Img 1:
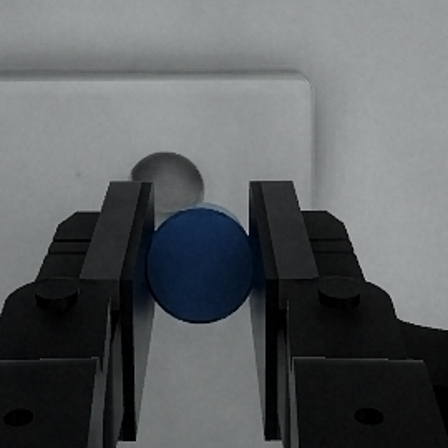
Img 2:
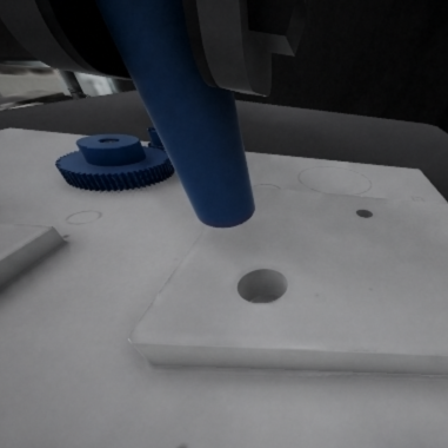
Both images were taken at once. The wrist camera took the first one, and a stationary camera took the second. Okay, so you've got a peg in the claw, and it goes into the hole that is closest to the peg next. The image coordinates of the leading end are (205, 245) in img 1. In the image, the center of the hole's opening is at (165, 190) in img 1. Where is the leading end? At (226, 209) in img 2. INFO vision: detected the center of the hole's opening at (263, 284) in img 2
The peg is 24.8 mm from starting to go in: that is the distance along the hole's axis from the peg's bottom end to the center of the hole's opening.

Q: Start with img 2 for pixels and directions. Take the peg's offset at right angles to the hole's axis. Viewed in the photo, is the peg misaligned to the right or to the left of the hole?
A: Left

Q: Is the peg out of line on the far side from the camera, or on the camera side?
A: On the far side from the camera, 7.4 mm.

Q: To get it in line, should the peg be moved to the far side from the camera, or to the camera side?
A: To the camera side, 7.4 mm.

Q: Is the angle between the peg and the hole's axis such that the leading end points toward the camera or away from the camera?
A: Away

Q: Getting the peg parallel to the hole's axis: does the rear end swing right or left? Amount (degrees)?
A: Right, 4 degrees

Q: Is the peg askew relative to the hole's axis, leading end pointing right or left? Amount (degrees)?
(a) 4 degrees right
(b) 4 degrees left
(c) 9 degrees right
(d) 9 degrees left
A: a
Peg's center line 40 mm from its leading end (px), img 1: (201, 260)
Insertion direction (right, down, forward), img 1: [0.01, -0.05, 1.00]
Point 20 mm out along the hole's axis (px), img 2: (256, 235)
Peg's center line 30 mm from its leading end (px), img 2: (182, 72)
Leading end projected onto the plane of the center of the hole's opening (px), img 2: (240, 273)
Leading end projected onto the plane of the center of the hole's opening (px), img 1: (206, 212)
